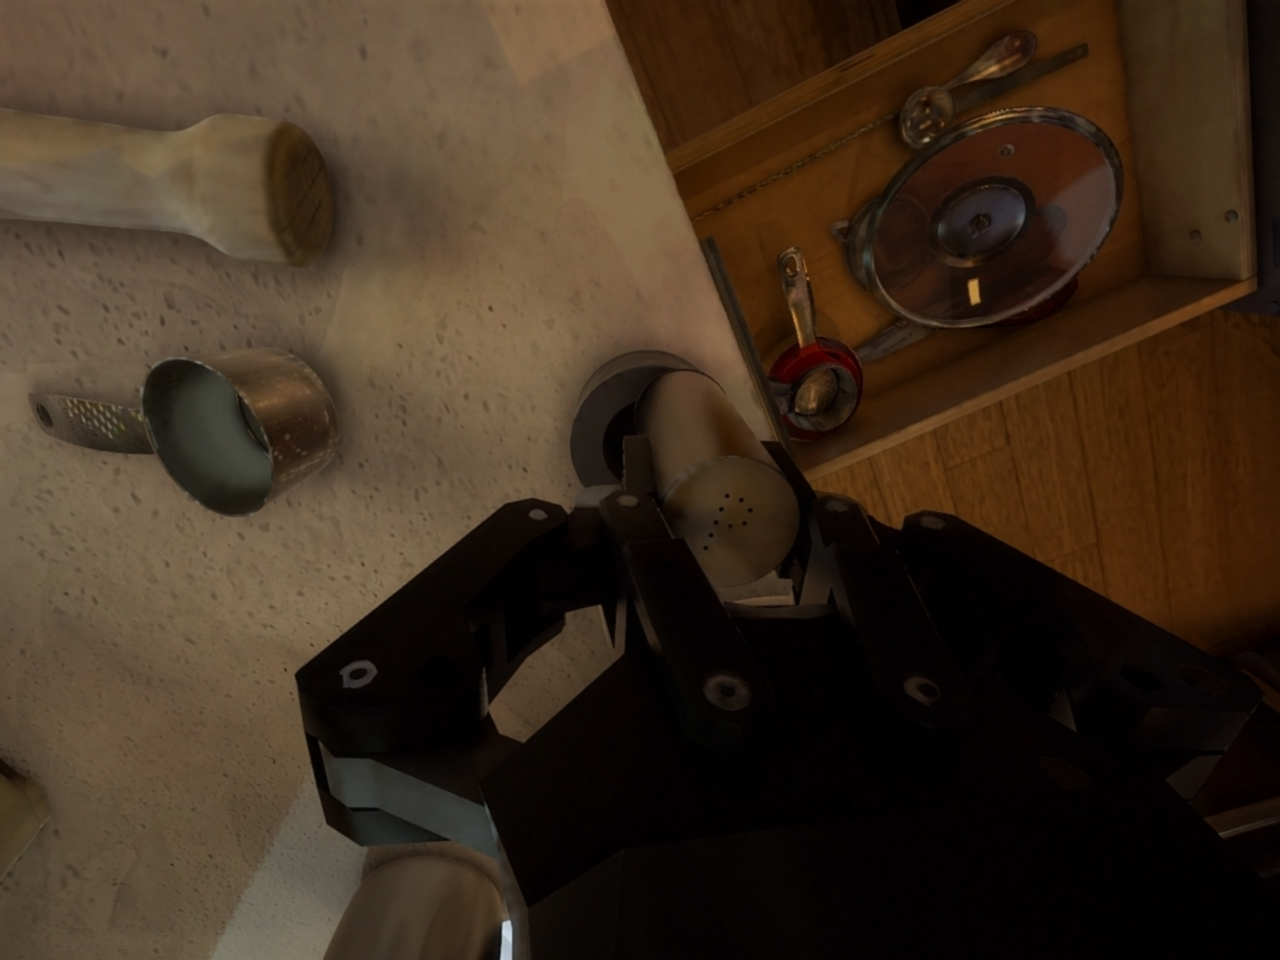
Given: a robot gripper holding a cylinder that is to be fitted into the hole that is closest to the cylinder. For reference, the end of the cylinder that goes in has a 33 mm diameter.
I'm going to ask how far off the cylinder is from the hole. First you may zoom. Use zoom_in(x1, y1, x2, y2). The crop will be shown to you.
zoom_in(460, 280, 790, 610)
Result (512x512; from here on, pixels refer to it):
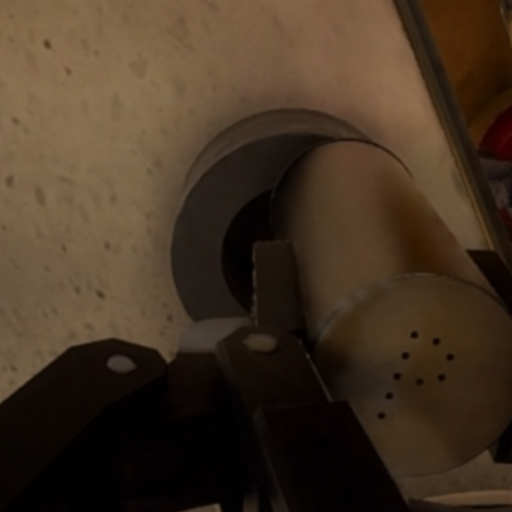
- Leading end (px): (344, 212)
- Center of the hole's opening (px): (297, 259)
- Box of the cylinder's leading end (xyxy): [269, 137, 418, 282]
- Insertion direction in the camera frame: [-0.05, -0.39, 0.92]
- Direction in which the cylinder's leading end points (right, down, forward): [-0.06, -0.39, 0.92]
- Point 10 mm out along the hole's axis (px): (300, 274)
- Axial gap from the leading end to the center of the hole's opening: 2.4 mm
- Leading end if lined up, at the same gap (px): (298, 262)
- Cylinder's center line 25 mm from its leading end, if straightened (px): (358, 250)
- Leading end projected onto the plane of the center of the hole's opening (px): (343, 208)

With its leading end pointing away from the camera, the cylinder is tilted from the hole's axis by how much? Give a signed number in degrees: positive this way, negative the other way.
0

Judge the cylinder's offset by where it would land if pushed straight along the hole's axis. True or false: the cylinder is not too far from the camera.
True

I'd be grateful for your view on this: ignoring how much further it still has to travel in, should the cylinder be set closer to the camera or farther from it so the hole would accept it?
farther

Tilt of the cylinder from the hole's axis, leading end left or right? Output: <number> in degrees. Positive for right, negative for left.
-1
